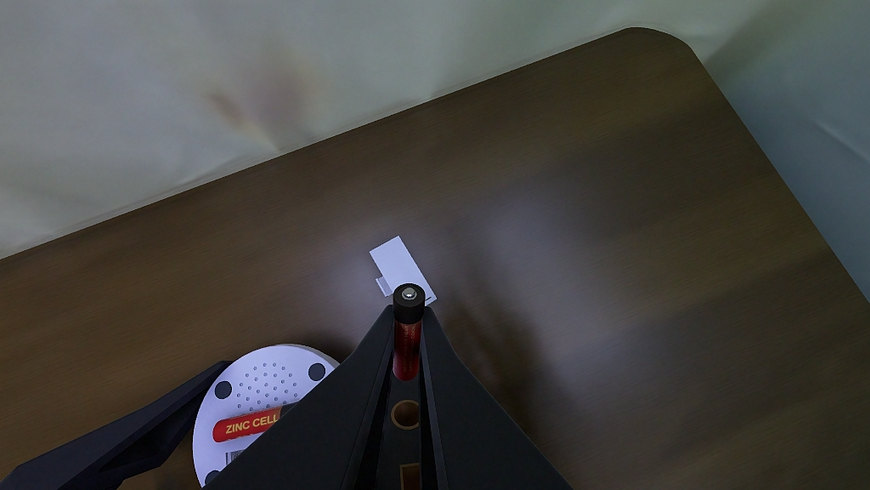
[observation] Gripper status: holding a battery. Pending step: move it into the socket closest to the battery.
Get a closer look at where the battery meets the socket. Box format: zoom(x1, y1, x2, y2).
zoom(270, 240, 500, 470)
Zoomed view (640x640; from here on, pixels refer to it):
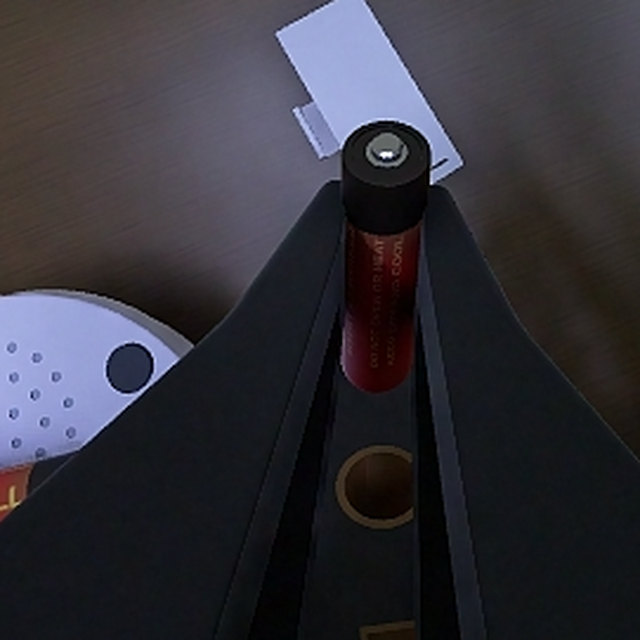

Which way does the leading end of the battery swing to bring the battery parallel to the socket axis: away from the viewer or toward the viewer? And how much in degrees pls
15° toward

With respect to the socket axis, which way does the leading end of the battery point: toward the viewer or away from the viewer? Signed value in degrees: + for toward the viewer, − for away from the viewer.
-15

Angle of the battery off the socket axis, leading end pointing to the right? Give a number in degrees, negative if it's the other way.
0

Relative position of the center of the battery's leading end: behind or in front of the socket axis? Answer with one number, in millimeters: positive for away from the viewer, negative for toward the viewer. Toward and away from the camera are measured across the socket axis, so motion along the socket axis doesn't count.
-3
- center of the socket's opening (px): (382, 484)
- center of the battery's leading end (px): (377, 360)
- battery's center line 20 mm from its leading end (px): (381, 276)
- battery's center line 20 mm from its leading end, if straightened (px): (384, 245)
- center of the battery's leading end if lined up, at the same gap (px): (392, 345)
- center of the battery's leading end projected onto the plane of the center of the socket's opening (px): (368, 501)
